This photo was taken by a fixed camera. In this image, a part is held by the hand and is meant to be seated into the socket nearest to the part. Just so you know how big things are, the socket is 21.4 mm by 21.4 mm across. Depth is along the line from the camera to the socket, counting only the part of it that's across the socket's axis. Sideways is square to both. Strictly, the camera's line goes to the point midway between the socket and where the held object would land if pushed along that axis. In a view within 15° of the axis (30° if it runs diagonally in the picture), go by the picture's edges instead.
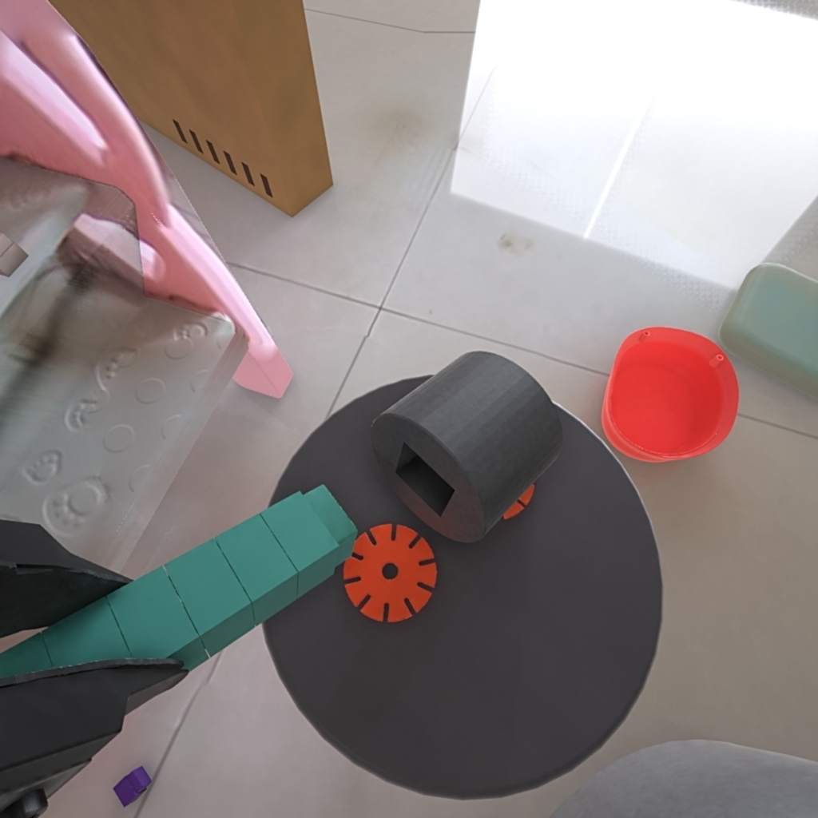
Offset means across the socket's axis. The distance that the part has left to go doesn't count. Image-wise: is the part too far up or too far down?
Too far up
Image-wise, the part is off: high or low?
High
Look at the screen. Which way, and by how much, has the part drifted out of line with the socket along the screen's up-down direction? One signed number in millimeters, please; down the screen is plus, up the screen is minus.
-7.7 mm
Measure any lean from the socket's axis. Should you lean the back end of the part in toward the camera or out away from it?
away
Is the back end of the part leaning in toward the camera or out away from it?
toward
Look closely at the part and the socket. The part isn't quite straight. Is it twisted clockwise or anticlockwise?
anticlockwise
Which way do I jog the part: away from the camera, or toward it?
toward
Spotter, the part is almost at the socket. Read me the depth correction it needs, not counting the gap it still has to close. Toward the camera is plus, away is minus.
+10.4 mm
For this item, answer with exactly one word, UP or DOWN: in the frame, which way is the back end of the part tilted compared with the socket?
UP
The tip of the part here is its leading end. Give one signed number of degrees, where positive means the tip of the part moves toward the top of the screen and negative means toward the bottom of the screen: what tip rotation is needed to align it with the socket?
8
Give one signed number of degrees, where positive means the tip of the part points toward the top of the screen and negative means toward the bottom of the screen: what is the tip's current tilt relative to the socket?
-8
